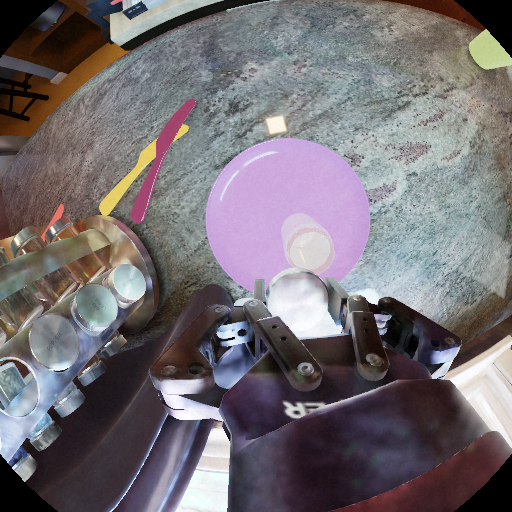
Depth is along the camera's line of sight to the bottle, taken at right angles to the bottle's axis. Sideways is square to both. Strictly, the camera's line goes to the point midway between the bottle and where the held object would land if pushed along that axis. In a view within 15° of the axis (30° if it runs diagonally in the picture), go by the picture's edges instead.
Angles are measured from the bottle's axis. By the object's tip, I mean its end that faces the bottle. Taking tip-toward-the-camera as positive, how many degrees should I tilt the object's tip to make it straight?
9 degrees
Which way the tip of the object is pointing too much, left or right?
It points too much to the left.
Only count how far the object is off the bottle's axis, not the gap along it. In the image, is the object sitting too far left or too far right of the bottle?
Left
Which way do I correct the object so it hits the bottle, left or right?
right
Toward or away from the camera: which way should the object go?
Toward the camera
